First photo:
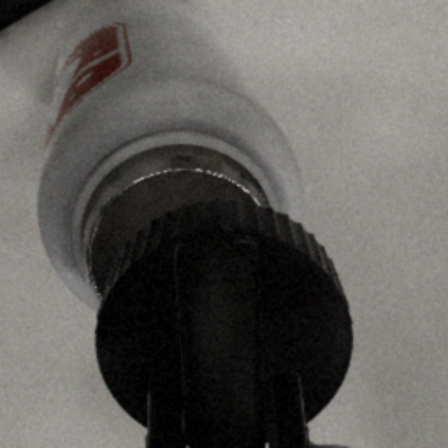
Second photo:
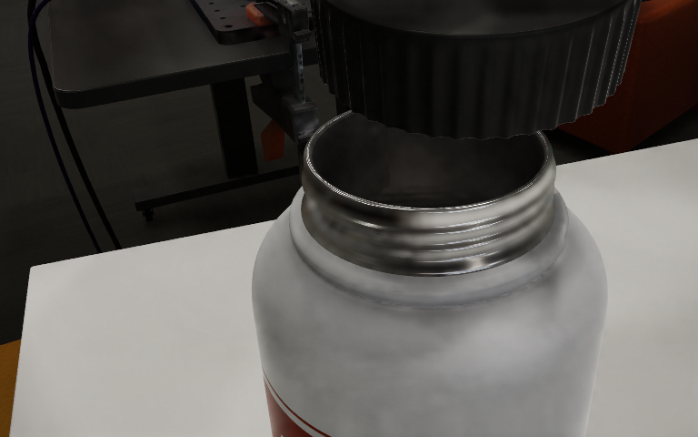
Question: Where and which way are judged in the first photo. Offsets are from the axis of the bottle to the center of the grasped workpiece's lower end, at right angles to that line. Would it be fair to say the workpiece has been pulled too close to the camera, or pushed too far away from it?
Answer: pushed
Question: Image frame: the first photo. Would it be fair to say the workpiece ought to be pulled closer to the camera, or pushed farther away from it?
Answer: pulled
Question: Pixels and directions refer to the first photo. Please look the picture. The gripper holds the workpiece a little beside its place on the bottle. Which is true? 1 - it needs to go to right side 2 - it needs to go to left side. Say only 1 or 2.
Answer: 2
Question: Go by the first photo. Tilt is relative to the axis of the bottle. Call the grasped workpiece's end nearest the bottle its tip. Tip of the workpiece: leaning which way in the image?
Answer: Right
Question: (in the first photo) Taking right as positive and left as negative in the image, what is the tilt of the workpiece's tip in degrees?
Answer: 7°
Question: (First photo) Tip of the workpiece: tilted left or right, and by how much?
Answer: Right by 7°
